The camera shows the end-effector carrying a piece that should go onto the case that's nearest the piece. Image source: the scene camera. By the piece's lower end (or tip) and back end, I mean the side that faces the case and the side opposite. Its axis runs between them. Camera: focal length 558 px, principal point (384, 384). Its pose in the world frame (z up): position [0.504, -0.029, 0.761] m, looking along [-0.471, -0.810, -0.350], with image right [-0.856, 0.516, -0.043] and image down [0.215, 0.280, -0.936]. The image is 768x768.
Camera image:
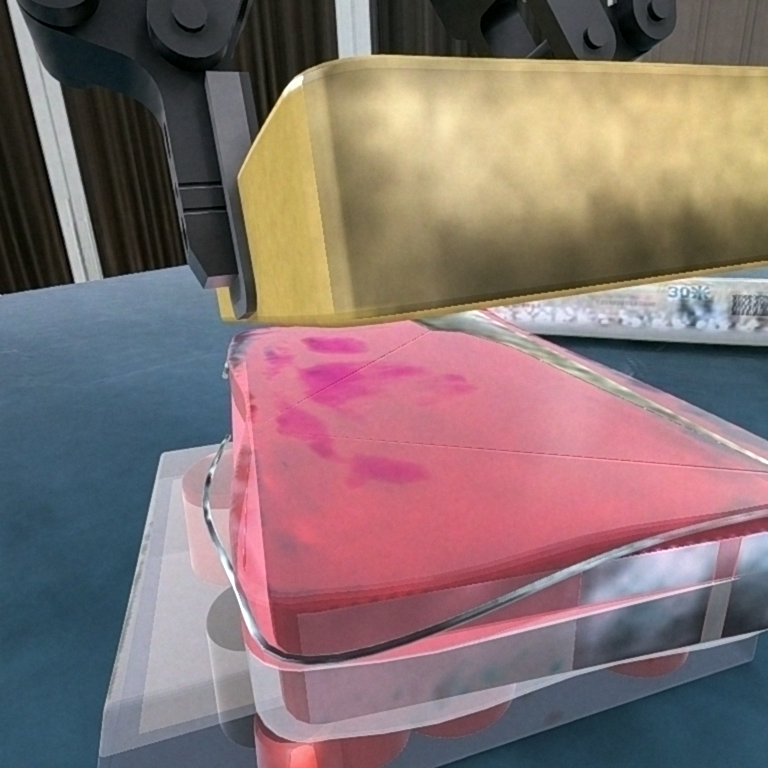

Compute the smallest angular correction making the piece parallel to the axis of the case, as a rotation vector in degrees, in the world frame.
[-12, 2, 0]

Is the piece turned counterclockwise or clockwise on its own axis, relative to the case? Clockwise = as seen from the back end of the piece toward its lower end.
counterclockwise

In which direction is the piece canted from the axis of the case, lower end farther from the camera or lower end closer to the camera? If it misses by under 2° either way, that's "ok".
closer

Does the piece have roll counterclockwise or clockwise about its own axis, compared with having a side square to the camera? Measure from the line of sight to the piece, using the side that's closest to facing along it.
counterclockwise

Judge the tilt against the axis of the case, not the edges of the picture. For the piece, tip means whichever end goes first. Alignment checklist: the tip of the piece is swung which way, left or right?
right

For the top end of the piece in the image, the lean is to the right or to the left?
left

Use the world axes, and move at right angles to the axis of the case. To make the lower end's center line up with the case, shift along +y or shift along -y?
+y

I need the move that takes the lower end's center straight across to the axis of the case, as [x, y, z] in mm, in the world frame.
[0.5, 0.9, 0.0]

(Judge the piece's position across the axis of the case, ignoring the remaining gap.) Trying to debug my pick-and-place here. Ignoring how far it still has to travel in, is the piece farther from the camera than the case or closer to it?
Farther

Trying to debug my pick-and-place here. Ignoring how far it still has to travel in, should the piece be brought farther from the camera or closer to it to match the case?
Closer
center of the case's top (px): (423, 375)
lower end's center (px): (421, 301)
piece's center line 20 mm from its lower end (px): (409, 203)
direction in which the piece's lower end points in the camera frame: [0.12, 0.98, 0.16]
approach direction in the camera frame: [0.04, 0.94, 0.35]
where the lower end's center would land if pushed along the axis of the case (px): (422, 374)
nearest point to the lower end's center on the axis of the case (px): (421, 302)
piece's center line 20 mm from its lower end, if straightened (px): (419, 201)
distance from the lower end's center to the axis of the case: 1.0 mm
